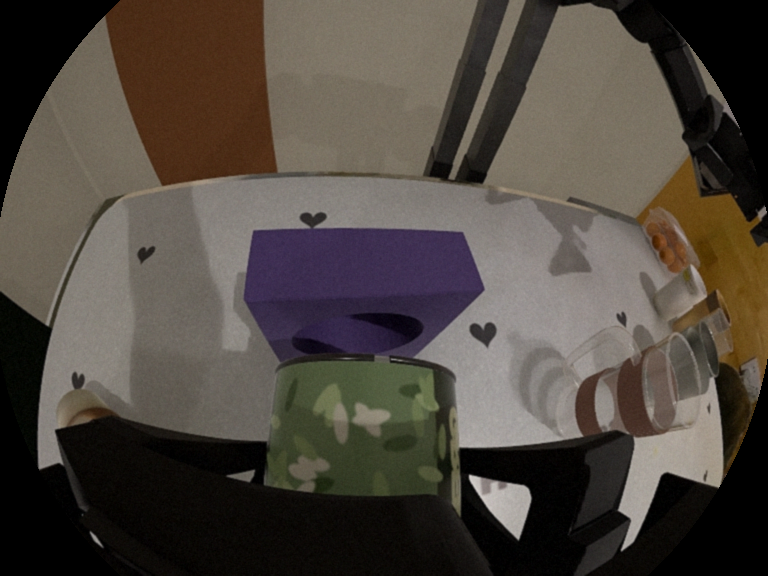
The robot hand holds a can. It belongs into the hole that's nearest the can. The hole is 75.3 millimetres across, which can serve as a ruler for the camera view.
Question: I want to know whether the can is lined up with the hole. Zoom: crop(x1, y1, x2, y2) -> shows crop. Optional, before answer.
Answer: crop(150, 120, 580, 550)
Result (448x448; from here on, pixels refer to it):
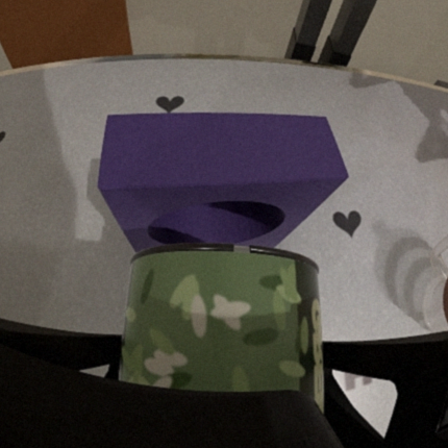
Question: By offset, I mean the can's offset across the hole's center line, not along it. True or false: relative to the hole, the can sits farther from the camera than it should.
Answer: False
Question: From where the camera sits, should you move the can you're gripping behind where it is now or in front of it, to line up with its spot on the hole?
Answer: Behind
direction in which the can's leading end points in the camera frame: [0.01, -0.83, 0.56]
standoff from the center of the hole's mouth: 3.00 cm
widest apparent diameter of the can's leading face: 188 px
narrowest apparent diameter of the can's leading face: 48 px
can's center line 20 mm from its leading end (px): [222, 322]
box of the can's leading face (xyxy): [130, 241, 318, 290]
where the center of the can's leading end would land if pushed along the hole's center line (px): [215, 205]
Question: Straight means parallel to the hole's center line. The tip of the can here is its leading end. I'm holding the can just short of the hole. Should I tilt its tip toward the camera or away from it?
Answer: Toward the camera.
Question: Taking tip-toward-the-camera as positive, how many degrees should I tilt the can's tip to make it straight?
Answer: 5 degrees
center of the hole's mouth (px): [216, 229]
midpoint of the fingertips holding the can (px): [221, 358]
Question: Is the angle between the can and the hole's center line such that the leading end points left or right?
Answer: right
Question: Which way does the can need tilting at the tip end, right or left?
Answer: Left
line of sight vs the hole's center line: 72°
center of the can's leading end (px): [224, 273]
